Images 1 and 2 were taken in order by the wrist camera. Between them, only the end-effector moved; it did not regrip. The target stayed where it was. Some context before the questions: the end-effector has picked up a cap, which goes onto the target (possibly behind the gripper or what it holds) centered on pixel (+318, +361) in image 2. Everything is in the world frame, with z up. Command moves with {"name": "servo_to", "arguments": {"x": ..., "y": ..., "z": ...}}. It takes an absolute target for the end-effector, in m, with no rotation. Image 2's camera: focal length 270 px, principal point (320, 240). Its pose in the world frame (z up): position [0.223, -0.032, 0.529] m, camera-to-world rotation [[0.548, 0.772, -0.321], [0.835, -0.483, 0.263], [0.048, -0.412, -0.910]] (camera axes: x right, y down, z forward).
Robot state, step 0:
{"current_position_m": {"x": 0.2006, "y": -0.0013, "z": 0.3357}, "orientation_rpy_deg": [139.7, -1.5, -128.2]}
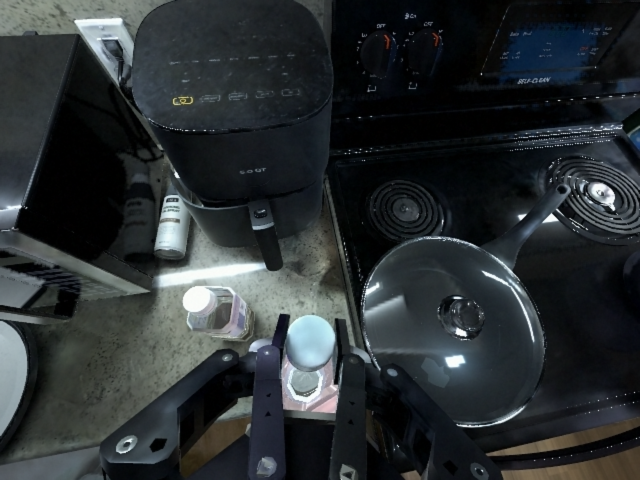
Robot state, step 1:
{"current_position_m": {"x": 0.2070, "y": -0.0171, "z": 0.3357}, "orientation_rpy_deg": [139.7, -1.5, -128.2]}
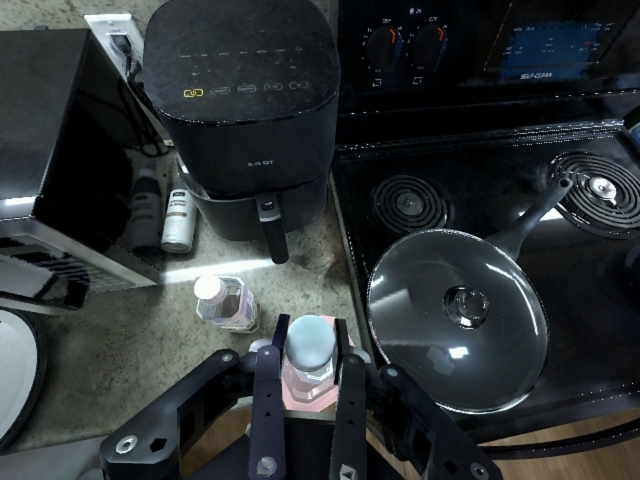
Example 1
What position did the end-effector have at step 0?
{"x": 0.2006, "y": -0.0013, "z": 0.3357}
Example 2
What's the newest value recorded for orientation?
[139.7, -1.5, -128.2]
